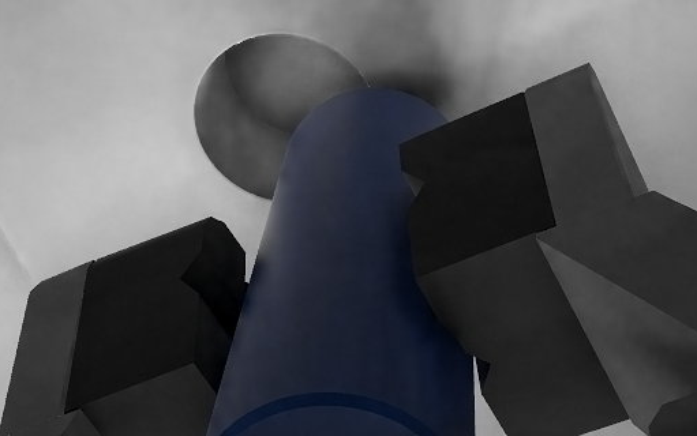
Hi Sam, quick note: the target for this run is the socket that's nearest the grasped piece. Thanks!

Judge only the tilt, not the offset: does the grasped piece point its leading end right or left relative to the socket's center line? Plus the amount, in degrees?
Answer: left, 2°
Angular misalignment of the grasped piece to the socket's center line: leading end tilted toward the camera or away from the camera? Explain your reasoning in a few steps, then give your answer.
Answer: If it were straight, the grasped piece would be seen about 28° from end-on
It's seen about 24° from end-on
Its tail end leans 28 - 24 = 4° toward the camera, so its leading end points away from the camera
Answer: away
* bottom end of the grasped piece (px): (376,172)
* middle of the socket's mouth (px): (285,120)
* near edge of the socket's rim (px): (308,38)
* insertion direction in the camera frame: [0.11, -0.36, 0.93]
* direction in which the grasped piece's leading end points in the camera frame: [0.06, -0.29, 0.95]
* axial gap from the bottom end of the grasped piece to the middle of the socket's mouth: 5.5 mm
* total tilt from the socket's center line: 5°
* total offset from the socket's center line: 9.2 mm
